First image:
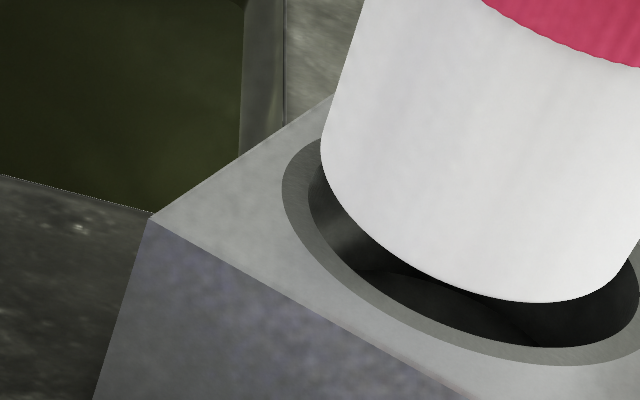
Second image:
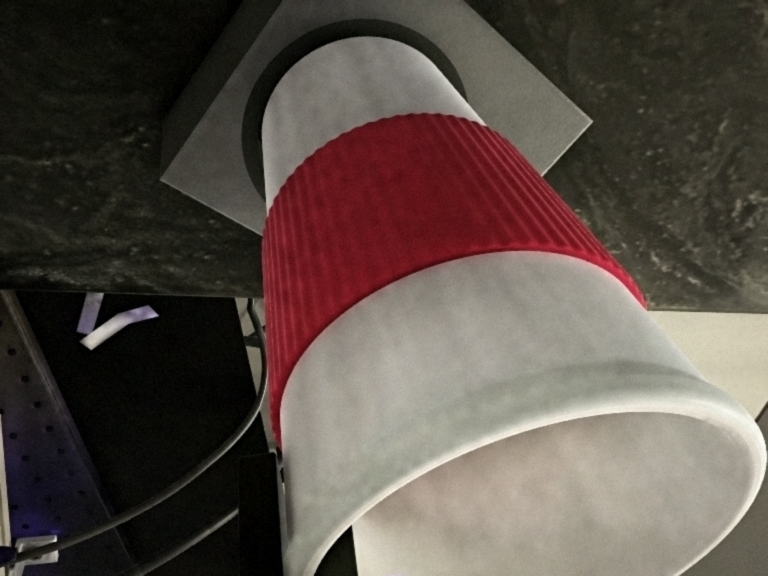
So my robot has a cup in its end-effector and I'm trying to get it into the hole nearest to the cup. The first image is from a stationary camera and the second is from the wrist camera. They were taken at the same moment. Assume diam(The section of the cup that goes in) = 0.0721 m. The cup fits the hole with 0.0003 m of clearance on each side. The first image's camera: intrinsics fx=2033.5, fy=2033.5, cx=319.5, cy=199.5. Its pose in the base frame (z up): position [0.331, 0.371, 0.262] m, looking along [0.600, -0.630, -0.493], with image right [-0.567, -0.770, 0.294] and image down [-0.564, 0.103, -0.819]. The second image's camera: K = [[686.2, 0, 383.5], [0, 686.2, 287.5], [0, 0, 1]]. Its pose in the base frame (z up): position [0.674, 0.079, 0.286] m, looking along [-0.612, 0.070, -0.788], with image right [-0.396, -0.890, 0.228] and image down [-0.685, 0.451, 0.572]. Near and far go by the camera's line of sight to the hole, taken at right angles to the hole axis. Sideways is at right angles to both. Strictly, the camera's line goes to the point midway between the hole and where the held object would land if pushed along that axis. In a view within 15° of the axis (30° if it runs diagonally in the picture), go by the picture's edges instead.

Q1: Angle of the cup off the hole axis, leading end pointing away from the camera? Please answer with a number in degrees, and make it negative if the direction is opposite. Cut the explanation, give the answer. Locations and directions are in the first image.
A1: 5
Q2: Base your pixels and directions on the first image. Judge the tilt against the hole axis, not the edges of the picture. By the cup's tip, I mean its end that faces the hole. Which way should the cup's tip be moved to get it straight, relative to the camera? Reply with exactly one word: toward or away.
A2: toward
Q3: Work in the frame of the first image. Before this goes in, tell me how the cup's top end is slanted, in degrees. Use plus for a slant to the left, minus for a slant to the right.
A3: -2°
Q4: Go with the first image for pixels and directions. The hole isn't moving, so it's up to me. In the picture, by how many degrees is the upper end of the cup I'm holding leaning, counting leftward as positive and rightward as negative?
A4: -2°
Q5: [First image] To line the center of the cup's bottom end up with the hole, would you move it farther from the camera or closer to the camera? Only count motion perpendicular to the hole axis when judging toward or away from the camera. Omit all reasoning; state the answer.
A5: Closer
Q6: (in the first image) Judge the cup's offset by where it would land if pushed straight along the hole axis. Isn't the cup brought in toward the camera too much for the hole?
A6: No
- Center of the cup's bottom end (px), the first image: (473, 194)
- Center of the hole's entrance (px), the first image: (475, 238)
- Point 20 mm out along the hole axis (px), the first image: (507, 158)
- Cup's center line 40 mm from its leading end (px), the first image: (544, 40)
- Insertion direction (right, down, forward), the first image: [-0.29, 0.82, 0.49]
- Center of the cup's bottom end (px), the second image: (359, 131)
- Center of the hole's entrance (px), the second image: (359, 139)
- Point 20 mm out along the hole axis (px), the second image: (370, 162)
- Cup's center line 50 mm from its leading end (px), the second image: (392, 213)
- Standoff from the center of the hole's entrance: 6.8 mm
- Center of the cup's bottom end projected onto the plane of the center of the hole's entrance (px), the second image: (355, 123)
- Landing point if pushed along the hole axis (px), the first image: (462, 221)
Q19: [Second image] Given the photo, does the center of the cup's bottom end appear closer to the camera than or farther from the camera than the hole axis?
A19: Closer
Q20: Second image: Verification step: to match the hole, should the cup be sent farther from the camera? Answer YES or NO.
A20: YES
